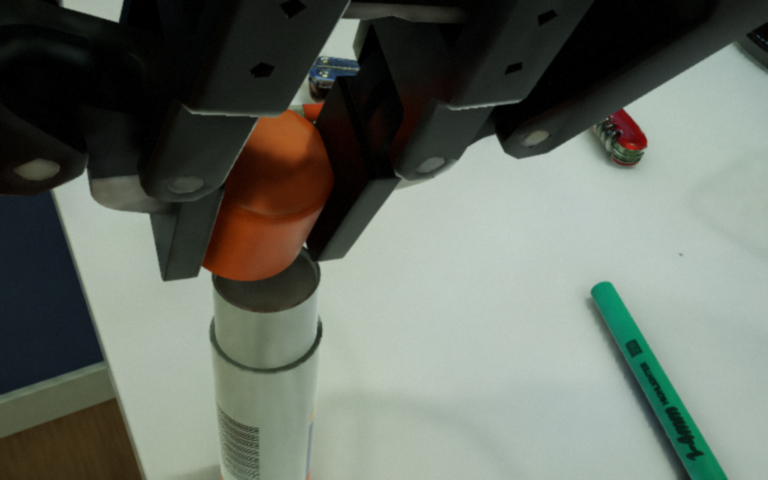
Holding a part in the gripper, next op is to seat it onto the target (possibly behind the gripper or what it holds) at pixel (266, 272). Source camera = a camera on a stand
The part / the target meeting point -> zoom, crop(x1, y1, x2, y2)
crop(70, 60, 360, 350)
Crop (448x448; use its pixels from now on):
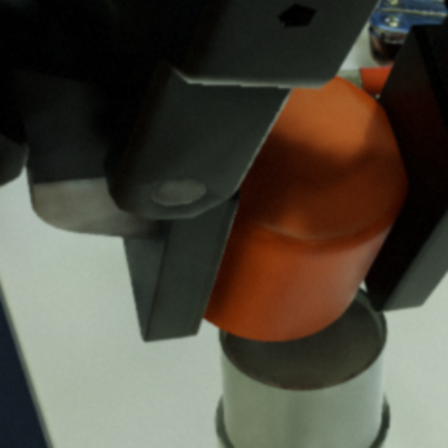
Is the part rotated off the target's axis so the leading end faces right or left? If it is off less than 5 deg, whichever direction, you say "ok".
left
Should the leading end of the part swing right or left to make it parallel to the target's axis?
right
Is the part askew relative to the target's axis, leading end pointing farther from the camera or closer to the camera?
farther
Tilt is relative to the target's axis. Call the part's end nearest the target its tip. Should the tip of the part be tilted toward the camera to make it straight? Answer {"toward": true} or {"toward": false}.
{"toward": true}
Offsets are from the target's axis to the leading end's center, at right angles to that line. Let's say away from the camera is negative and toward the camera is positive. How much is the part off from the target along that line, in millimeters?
-4.0 mm
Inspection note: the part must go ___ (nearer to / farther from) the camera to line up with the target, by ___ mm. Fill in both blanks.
Nearer to, 4.0 mm
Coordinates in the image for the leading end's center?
(265, 252)
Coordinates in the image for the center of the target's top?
(304, 327)
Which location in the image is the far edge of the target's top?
(302, 271)
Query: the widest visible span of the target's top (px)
168 px
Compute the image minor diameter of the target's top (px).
117 px
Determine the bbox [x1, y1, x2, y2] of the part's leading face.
[163, 168, 361, 342]
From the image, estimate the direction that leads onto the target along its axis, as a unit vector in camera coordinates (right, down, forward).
[-0.12, 0.73, 0.67]
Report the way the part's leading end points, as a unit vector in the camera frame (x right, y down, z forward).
[-0.35, 0.47, 0.81]
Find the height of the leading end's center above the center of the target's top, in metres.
0.0111 m
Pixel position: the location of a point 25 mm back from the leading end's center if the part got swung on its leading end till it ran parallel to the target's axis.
(260, 99)
